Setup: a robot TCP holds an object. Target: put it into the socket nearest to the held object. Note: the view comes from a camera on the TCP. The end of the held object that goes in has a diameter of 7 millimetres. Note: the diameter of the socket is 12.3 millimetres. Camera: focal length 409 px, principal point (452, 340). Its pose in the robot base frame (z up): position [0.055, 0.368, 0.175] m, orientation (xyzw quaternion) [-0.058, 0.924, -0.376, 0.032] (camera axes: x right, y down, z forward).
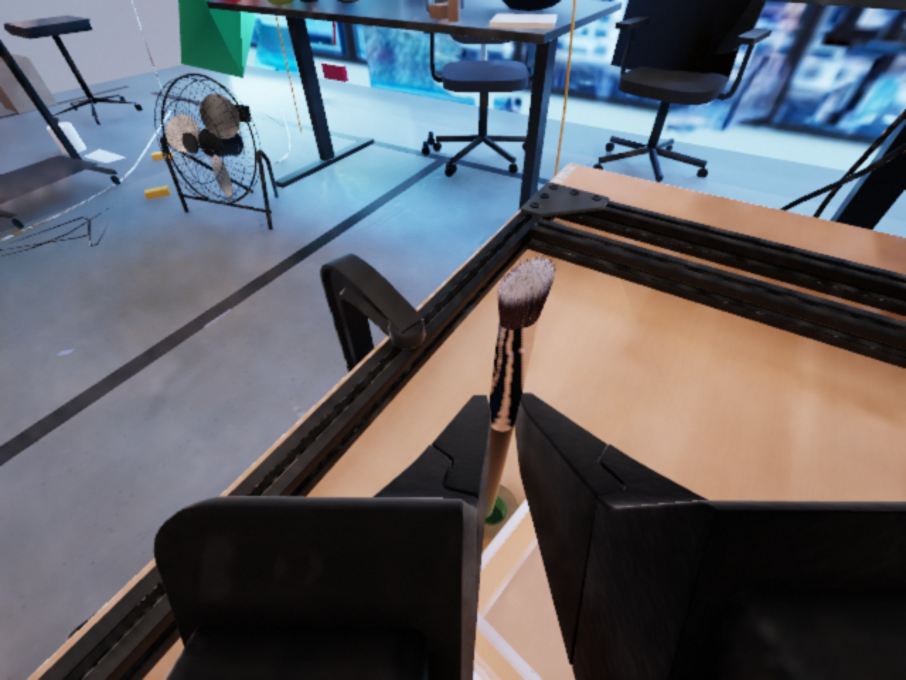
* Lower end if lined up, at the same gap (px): (491, 507)
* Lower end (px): (484, 510)
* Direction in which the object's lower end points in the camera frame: [0.00, 0.62, 0.78]
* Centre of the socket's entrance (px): (490, 509)
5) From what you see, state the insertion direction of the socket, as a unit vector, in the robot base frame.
[0.00, 0.00, -1.00]
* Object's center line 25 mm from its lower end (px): (488, 491)
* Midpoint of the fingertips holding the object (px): (501, 414)
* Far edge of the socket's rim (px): (492, 495)
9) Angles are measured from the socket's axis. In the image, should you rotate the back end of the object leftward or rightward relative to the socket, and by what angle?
Leftward, 2°
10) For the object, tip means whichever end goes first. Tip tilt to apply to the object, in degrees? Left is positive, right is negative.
-2°
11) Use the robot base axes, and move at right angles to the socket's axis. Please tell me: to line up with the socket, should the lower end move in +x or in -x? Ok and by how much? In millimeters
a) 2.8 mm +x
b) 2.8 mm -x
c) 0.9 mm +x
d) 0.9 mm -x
b
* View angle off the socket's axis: 22°
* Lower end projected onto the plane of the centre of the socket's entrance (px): (484, 512)
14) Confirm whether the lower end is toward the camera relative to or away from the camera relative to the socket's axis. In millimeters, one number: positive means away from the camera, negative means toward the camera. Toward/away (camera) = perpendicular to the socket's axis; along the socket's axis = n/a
-1.9
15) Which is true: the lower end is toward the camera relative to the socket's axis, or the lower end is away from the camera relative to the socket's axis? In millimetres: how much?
1.9 mm toward
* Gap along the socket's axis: 1.8 mm
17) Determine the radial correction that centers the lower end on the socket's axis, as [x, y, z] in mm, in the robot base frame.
[-2.8, -1.7, 0.0]
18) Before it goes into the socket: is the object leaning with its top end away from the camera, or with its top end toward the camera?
toward
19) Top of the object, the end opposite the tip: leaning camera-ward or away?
Camera-ward
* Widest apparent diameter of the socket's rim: 29 px
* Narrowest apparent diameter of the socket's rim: 27 px
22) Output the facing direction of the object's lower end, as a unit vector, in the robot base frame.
[0.02, -0.10, -0.99]
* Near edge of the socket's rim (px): (489, 523)
